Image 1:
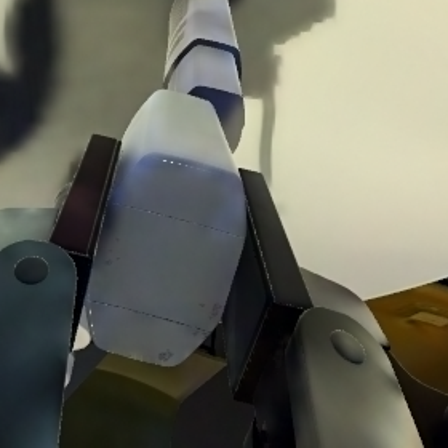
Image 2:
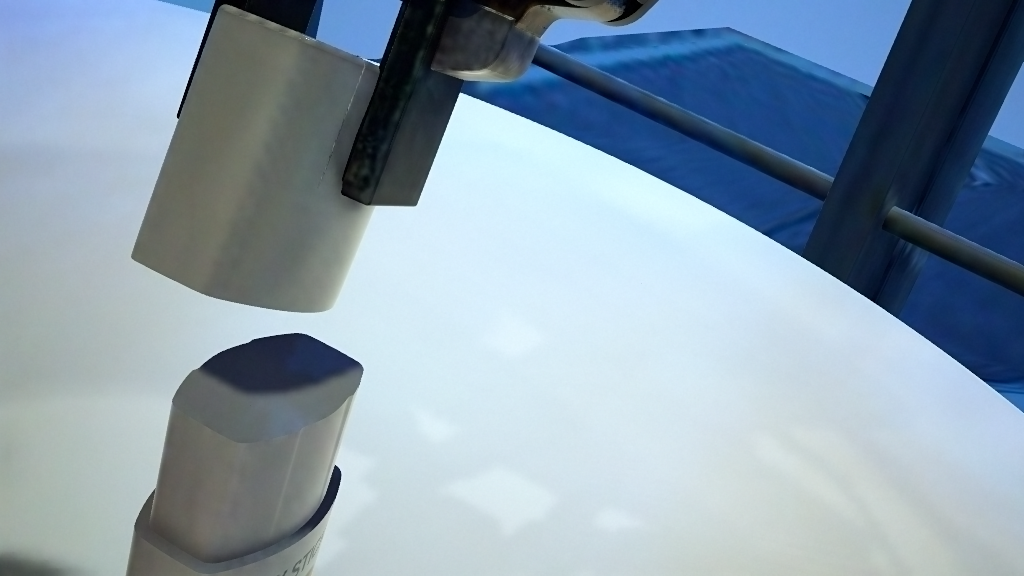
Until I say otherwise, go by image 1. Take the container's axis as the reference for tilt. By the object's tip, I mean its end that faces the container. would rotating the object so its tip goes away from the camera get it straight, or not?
no
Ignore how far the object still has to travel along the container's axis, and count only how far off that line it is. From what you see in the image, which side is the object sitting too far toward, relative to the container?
The left
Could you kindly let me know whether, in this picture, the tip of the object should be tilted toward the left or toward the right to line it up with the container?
The tip should be tilted toward the right.
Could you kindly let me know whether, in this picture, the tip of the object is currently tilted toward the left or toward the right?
The tip is tilted toward the left.
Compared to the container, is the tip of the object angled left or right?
Left.
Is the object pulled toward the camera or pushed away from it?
pulled
